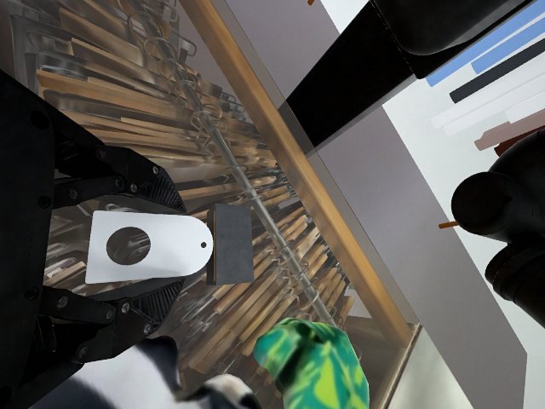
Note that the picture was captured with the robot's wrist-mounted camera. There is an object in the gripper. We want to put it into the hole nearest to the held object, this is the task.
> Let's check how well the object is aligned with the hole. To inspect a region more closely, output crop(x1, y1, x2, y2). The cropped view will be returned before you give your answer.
crop(80, 150, 290, 360)
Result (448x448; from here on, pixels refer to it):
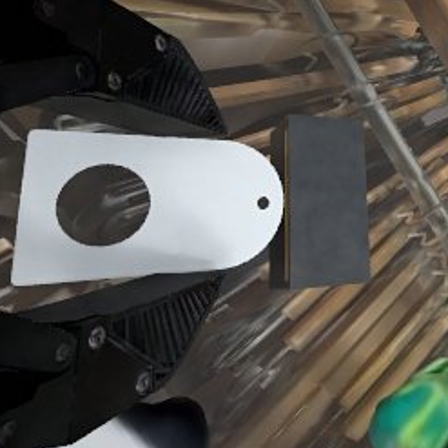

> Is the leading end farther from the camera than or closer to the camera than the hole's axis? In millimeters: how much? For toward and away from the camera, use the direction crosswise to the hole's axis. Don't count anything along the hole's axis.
Hard to tell from this view: probably between 10.0 mm closer and 1.0 mm farther. I'd look again from closer, or from another side.

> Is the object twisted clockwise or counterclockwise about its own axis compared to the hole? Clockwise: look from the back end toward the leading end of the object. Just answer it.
clockwise

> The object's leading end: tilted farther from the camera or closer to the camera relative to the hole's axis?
farther

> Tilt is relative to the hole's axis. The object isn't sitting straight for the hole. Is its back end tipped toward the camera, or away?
Toward
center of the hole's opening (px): (286, 202)
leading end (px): (283, 202)
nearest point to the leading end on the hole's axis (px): (280, 202)
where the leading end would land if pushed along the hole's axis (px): (288, 202)
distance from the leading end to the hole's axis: 3.4 mm
